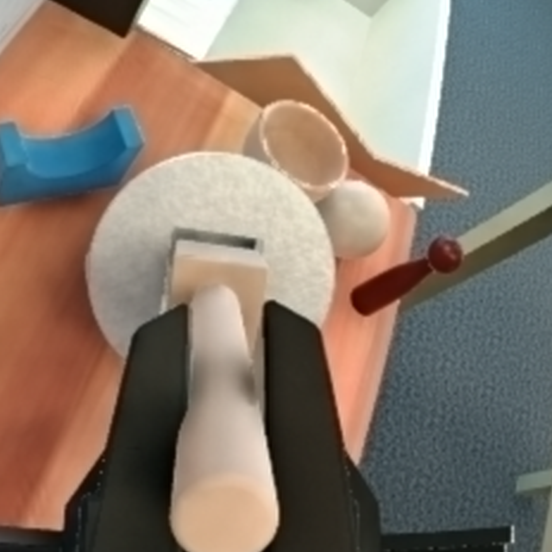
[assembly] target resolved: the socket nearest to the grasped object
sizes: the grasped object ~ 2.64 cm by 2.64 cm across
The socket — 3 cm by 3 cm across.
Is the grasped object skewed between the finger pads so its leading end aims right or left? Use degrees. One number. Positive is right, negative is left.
-1

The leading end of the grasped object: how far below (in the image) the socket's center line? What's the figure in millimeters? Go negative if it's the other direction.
1.8

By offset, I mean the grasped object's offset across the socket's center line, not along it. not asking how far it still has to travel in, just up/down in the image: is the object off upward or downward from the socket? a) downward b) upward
a

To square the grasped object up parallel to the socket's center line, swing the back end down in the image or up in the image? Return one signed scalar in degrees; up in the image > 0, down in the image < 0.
-1

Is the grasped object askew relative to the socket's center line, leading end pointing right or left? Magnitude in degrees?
0°

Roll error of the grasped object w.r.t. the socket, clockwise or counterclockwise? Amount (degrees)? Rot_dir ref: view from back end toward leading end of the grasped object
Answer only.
0°

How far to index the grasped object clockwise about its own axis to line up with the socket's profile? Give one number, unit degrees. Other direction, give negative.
0

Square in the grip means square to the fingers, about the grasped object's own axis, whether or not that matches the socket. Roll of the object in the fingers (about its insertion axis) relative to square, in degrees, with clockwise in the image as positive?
8°

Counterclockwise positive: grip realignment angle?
+8°
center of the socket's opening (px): [212, 278]
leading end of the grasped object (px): [211, 284]
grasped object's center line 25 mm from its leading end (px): [214, 301]
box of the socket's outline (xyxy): [160, 226, 264, 329]
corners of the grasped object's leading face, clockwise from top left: [176, 238], [258, 250], [245, 329], [165, 318]
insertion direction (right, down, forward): [0.05, -0.24, 0.97]
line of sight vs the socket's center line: 11°
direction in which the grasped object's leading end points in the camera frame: [0.05, -0.23, 0.97]

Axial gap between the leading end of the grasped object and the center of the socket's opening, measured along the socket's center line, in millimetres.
Unclear when looking along the axis: roughly 0 to 12 mm. A side view would settle it.
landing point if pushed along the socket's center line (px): [211, 283]
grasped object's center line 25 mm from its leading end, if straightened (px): [214, 302]
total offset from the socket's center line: 1.8 mm
